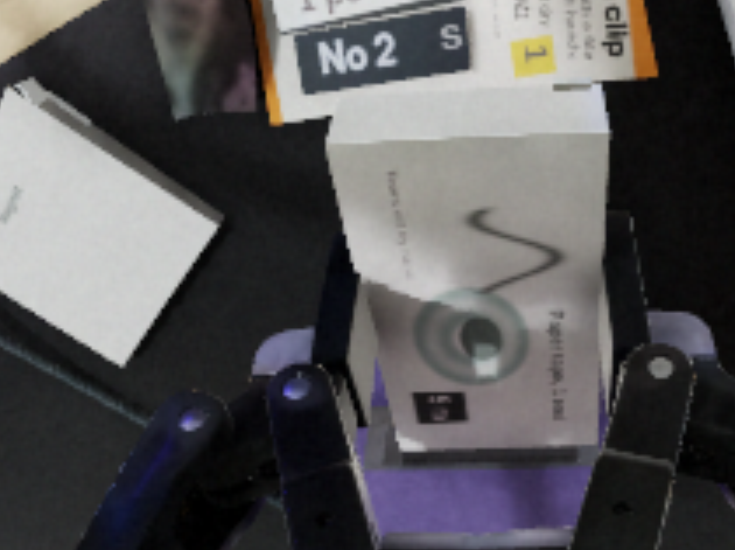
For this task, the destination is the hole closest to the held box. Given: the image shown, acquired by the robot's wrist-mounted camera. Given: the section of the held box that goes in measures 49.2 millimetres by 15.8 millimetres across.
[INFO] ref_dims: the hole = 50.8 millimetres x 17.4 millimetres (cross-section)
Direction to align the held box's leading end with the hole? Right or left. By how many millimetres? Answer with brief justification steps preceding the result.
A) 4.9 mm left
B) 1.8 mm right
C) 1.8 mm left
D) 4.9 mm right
Leading end at (498, 423), hole at (481, 435)
Gap along the axis ≈ 7.1 mm
Pushed straight in, it lands at (500, 438)
Its miss has a component of 18.6 px right
Scale that way ≈ 3.83 px/mm
Offset = 18.6 / 3.83 = 4.9 mm
Final answer: A
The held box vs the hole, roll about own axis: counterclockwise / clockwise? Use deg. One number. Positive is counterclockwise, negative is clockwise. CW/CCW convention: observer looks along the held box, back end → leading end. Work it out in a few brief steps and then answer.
Across its leading end, its midline runs from (402, 426) to (595, 419)
Matched to the hole, that would run from (402, 425) to (595, 421)
So it's rolled about 1° counterclockwise
Final answer: 1
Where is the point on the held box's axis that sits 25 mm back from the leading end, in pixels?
(492, 360)
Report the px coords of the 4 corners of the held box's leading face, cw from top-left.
(404, 401), (593, 395), (597, 445), (400, 451)
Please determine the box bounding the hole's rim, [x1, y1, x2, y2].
[382, 405, 579, 465]
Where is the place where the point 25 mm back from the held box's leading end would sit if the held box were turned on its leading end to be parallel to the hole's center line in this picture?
(491, 361)
